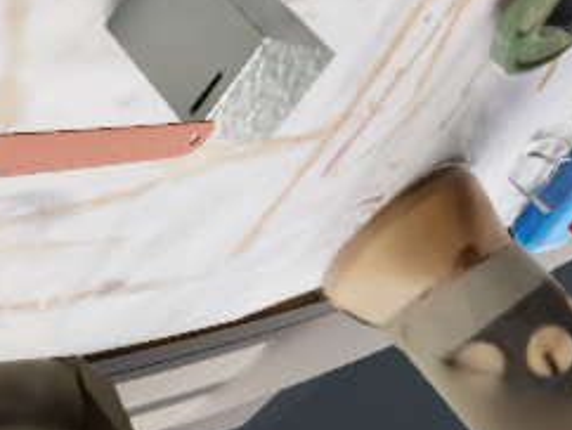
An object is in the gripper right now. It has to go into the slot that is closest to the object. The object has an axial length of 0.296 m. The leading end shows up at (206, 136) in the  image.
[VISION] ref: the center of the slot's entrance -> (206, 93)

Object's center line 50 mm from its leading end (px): (98, 147)
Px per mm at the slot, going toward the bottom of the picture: 3.5
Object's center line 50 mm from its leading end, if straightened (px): (75, 124)
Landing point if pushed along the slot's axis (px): (220, 137)
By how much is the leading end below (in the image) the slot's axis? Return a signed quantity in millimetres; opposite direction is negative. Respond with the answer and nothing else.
11.9
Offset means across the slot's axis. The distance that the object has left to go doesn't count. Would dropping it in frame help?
No
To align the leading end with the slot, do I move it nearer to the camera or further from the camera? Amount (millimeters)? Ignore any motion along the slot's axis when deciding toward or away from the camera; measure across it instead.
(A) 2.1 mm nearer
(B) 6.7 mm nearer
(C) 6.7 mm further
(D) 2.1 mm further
C
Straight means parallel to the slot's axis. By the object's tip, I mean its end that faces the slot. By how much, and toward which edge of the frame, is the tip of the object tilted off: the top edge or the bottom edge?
5° toward the top edge
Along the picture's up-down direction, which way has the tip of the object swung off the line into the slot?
Upward
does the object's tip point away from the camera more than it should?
yes
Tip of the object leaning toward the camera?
No
